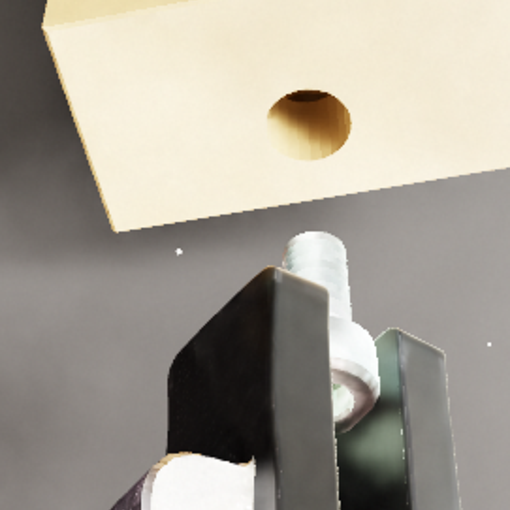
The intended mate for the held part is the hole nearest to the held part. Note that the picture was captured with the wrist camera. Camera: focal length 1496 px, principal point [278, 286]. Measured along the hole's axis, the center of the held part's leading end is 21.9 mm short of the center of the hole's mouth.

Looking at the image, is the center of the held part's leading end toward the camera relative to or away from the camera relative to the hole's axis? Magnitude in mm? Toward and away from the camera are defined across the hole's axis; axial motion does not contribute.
Away, 3.5 mm

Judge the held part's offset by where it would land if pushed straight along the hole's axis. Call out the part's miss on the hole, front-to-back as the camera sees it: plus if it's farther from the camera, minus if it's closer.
+3.5 mm

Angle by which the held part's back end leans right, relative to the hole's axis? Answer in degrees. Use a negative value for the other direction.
1

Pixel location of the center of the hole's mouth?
[308, 125]

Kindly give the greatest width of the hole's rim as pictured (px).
87 px

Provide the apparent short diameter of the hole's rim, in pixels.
72 px

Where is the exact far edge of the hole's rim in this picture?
[309, 161]

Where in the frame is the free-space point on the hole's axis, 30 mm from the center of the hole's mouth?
[315, 277]

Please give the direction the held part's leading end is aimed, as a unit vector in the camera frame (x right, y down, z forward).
[-0.03, -0.68, 0.74]

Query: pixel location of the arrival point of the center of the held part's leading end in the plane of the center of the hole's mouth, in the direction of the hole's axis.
[308, 147]
